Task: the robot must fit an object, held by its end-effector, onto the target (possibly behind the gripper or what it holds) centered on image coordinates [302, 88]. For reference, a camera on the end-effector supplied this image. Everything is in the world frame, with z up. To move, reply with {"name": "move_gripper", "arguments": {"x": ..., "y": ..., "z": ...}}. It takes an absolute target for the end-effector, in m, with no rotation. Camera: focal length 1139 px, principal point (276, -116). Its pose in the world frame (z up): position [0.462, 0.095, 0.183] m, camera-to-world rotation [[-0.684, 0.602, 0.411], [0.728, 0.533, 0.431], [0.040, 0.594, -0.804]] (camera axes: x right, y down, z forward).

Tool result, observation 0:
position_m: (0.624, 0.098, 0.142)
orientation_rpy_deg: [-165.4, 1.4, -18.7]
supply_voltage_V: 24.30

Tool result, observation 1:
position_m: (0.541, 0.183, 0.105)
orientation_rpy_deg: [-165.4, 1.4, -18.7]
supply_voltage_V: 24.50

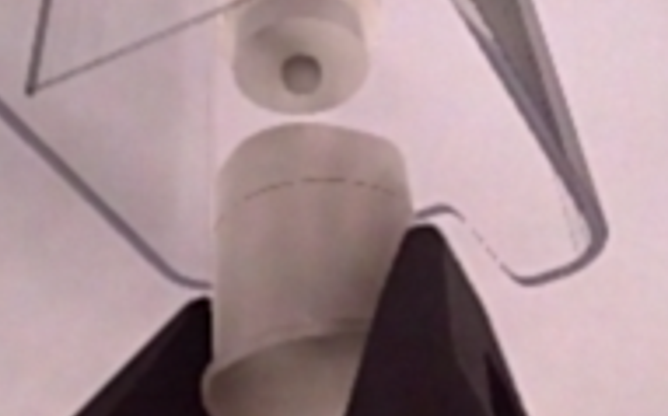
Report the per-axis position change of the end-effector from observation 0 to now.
(-0.083, 0.085, -0.037)
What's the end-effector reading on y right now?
0.183 m
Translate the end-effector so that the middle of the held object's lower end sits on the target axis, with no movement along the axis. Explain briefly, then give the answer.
Now at (0.541, 0.183, 0.105)
Move by (0.002, 0.002, 0.000)
x: 0.541 + 0.002 = 0.543
y: 0.183 + 0.002 = 0.185
z: 0.105 + 0.000 = 0.105
Answer: {"name": "move_gripper", "arguments": {"x": 0.543, "y": 0.185, "z": 0.105}}
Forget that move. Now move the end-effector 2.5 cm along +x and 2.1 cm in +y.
{"name": "move_gripper", "arguments": {"x": 0.566, "y": 0.204, "z": 0.105}}
